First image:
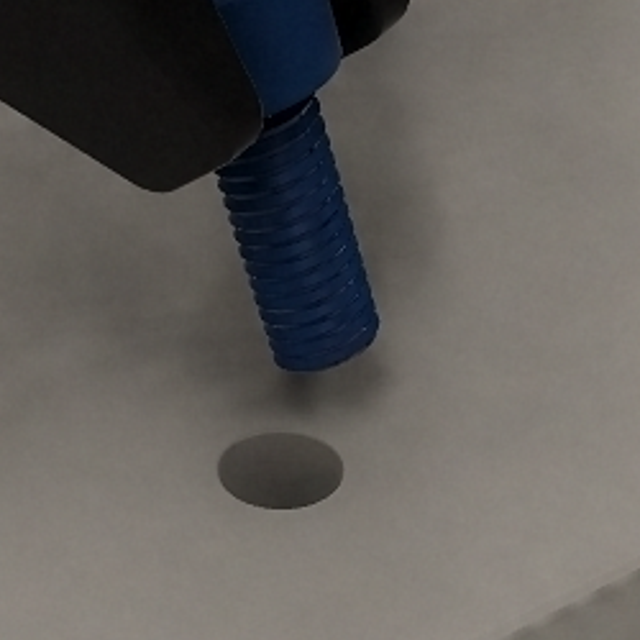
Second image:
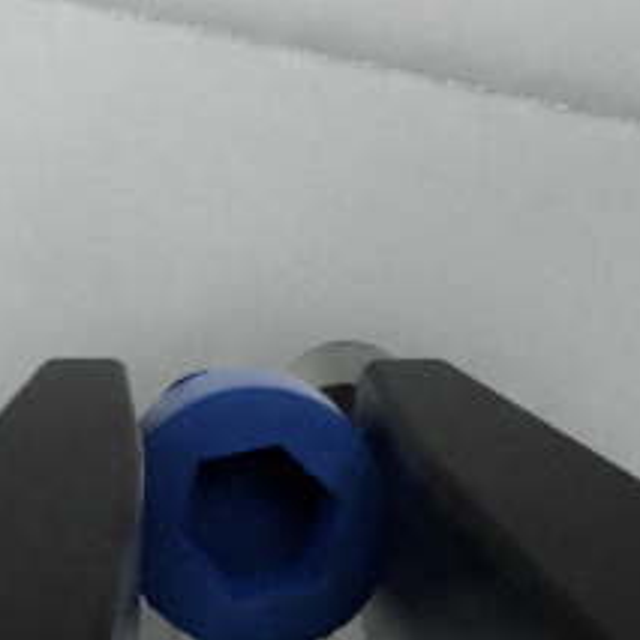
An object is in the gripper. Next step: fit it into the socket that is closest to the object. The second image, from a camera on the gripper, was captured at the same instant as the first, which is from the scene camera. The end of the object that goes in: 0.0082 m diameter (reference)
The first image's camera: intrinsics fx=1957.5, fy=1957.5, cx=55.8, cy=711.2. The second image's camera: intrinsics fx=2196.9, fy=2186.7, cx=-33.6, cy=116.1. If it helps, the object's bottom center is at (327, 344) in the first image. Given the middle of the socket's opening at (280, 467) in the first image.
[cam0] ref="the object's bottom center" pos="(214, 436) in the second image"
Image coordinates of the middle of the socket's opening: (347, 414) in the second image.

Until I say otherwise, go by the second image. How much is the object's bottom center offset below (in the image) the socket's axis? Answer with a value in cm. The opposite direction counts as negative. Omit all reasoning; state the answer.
0.21
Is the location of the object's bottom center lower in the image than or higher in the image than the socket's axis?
lower
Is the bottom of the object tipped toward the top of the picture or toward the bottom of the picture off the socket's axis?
up
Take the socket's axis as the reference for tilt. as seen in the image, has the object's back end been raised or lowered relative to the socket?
it's been lowered.
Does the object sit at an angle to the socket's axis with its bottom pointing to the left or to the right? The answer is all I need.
left
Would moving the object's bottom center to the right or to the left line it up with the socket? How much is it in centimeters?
0.80 cm right
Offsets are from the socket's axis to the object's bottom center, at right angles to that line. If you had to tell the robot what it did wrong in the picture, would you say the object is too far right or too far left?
I'd say it's too far left.
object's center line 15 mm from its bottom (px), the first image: (273, 159)
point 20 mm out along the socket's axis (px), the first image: (289, 228)
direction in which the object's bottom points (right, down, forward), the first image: [0.33, 0.74, 0.58]
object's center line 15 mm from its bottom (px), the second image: (233, 475)
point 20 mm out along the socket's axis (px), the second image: (353, 350)
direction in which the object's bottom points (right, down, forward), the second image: [0.04, 0.01, 1.00]
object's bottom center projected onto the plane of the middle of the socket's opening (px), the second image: (218, 450)
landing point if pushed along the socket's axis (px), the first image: (324, 405)
